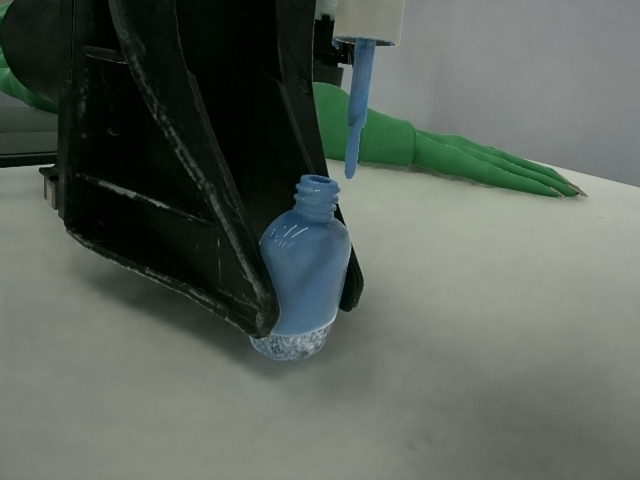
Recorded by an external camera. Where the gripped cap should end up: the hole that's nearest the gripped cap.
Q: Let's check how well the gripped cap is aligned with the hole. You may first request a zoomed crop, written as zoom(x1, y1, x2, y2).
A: zoom(270, 40, 460, 230)
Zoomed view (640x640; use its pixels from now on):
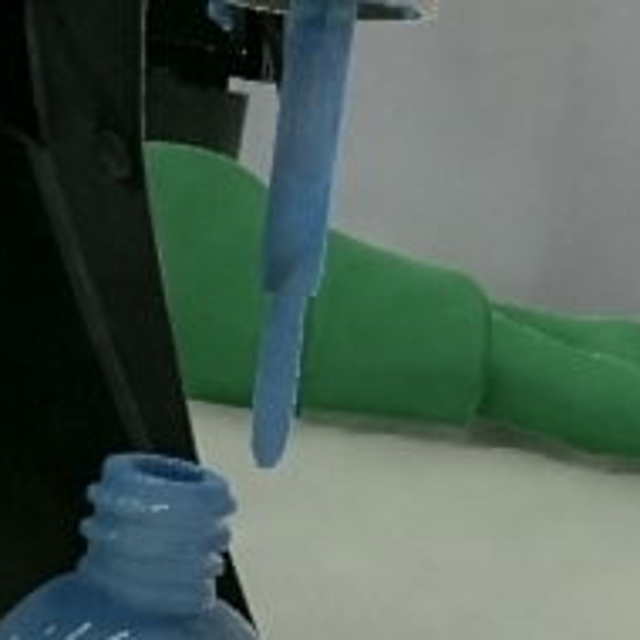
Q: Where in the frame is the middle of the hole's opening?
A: (167, 471)
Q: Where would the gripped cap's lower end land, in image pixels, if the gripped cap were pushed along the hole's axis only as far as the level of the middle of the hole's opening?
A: (257, 507)
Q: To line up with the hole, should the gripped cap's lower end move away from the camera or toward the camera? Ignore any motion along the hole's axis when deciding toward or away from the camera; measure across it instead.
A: away
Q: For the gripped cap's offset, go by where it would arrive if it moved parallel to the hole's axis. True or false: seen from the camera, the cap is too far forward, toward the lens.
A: True
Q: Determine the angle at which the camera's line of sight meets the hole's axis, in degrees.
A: 77°
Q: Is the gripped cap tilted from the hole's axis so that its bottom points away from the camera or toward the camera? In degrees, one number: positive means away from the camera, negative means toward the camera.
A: -4
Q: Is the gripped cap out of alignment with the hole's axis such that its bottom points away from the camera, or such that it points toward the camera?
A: toward
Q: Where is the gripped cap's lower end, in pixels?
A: (266, 467)
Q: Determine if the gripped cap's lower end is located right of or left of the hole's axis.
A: right
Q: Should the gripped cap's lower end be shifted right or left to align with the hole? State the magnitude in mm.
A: left, 7.8 mm
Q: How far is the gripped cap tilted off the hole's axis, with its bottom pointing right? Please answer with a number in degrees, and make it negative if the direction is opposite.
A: 4
